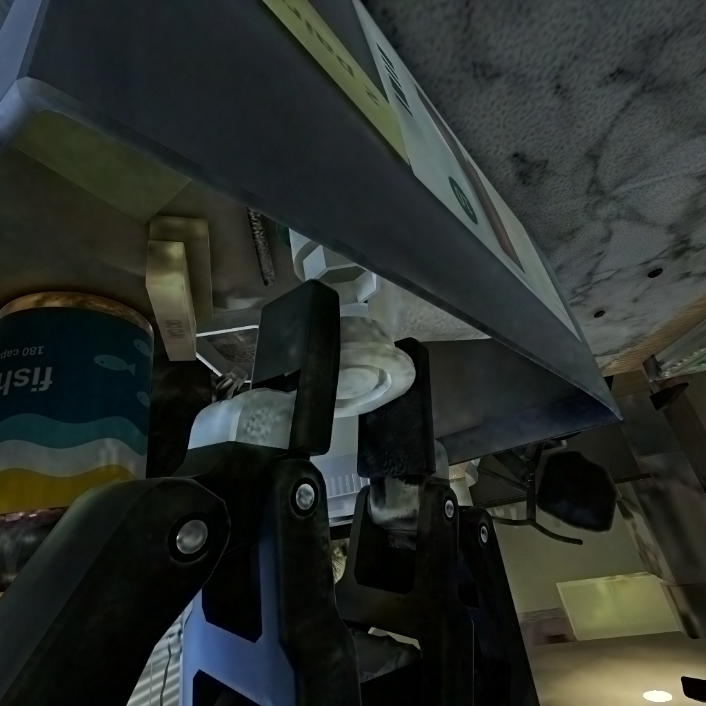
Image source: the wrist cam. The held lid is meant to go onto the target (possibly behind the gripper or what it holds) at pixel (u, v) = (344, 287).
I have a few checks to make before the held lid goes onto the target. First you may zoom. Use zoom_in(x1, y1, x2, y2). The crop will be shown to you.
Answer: zoom_in(170, 230, 380, 440)
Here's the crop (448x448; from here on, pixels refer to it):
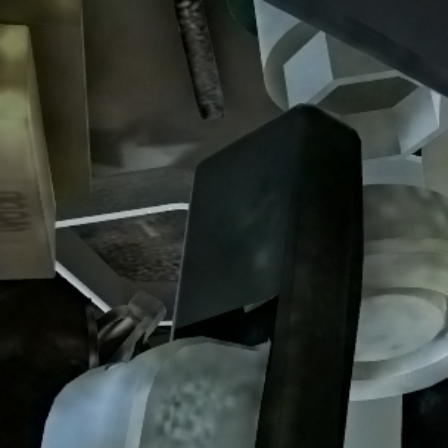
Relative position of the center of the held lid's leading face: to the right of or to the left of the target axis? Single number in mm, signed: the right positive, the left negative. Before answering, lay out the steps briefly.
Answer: Leading end at x=365, y=253, target at x=372, y=122
Gap along the axis ≈ 19.8 mm
Pushed straight on, it lands at x=343, y=124
Its miss has a component of 29.2 px to the left
Scale that way ≈ 7.29 px/mm
Offset = 29.2 / 7.29 = 4.0 mm
So: -4.0
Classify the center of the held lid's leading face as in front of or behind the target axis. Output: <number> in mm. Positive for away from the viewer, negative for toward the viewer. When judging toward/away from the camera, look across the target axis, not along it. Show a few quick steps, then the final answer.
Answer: Leading end at x=365, y=253, target at x=372, y=122
Gap along the axis ≈ 19.8 mm
Pushed straight on, it lands at x=343, y=124
Its miss has a component of 3.4 px toward the viewer
Scale that way ≈ 4.15 px/mm
Offset = 3.4 / 4.15 = 0.8 mm
So: -0.8
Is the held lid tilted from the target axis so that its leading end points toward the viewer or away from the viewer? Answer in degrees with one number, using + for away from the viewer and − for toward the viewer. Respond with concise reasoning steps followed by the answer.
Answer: Leading end at x=365, y=253
10 mm back along its center line: x=377, y=322
If it were straight, that would be at x=378, y=327
The difference has a component of 4.3 px toward the viewer
At about 2.86 px/mm, that's 4.3 / 2.86 = 1.5 mm
Its rear end leans asin(1.5 / 10) = 9° that way, so its leading end points away from the viewer
So: +9
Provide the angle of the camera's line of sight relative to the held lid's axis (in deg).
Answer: 56
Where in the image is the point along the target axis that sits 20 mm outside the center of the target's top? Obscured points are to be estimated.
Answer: x=397, y=252
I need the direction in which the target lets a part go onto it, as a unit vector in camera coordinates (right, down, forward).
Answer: [-0.17, -0.90, 0.41]
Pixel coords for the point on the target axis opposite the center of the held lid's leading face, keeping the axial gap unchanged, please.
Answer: x=396, y=251
